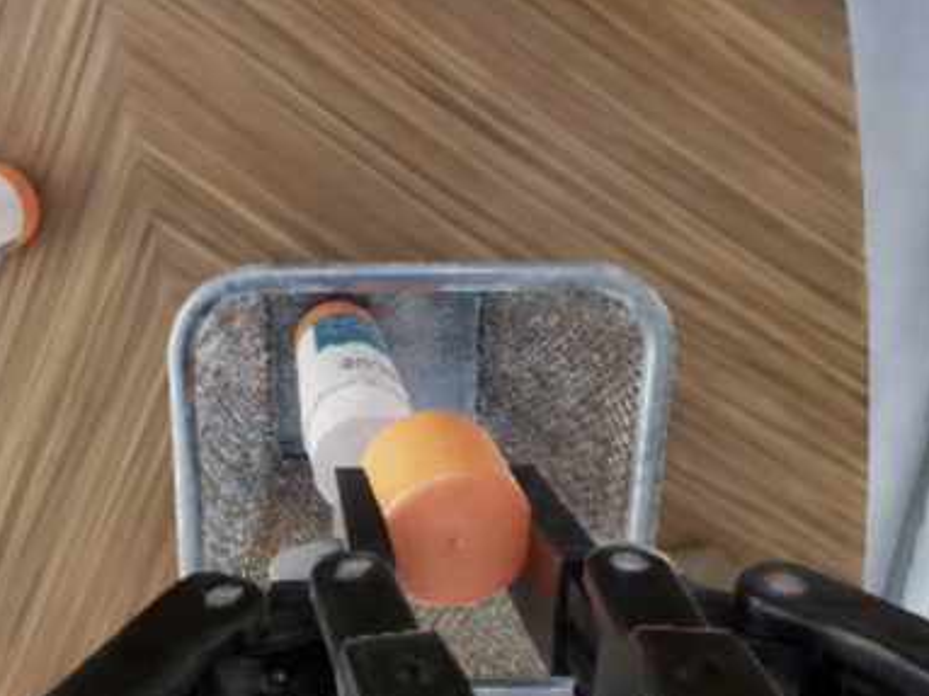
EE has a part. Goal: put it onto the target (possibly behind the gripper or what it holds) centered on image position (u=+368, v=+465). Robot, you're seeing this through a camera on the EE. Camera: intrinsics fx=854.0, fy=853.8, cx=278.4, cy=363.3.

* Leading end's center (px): [429, 474]
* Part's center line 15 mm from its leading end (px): [445, 514]
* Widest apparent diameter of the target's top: 112 px
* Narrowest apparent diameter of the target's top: 102 px
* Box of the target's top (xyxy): [313, 413, 424, 515]
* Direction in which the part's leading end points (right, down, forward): [-0.03, -0.35, 0.94]
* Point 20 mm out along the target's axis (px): [379, 507]
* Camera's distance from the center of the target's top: 18.5 cm
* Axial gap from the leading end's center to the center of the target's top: 1.5 cm
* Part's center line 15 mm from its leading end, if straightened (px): [443, 509]
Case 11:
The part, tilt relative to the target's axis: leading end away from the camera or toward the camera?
Toward
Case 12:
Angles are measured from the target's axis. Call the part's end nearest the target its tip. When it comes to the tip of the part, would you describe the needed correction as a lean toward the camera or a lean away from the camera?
Away
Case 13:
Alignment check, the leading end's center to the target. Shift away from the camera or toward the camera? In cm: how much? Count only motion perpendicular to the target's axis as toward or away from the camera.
0.1 cm away
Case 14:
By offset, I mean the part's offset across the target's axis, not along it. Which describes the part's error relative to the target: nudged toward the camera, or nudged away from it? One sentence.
It's nudged toward the camera.
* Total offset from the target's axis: 1.1 cm
